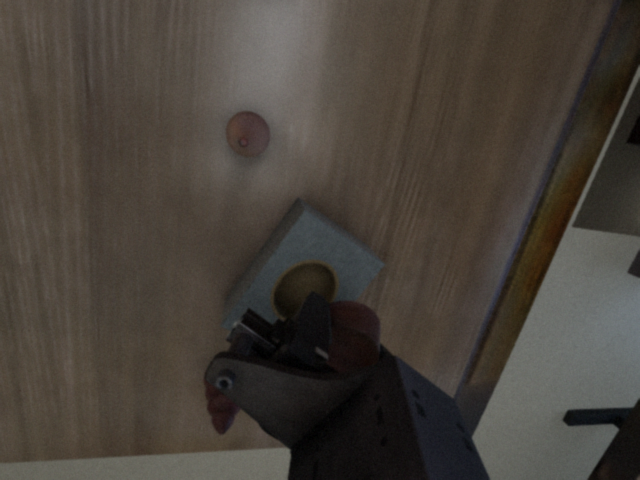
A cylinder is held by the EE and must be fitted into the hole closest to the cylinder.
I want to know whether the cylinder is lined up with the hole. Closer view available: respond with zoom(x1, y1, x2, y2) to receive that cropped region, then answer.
zoom(240, 200, 410, 370)
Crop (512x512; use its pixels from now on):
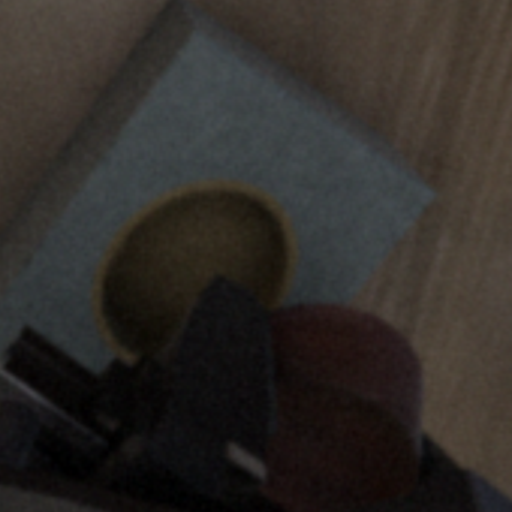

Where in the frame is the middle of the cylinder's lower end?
x=312, y=387

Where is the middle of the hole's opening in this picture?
x=195, y=279

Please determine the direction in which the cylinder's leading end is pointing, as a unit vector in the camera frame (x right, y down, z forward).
[0.21, -0.49, 0.85]

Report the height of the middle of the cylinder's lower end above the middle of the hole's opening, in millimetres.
37.6 mm

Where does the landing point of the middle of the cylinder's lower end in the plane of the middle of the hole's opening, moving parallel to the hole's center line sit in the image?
x=266, y=277

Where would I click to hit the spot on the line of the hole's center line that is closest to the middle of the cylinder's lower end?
x=227, y=391

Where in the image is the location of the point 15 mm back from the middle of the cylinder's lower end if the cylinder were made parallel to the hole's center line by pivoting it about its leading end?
x=337, y=446

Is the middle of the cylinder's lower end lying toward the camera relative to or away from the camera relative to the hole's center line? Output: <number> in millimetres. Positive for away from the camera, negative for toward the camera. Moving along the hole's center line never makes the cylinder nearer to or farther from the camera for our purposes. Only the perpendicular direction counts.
5.4

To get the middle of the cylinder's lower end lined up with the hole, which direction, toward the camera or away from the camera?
Toward

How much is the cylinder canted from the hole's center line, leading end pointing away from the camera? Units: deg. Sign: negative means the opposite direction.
-2

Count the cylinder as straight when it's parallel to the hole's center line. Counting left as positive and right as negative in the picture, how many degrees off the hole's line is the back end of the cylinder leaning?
24°
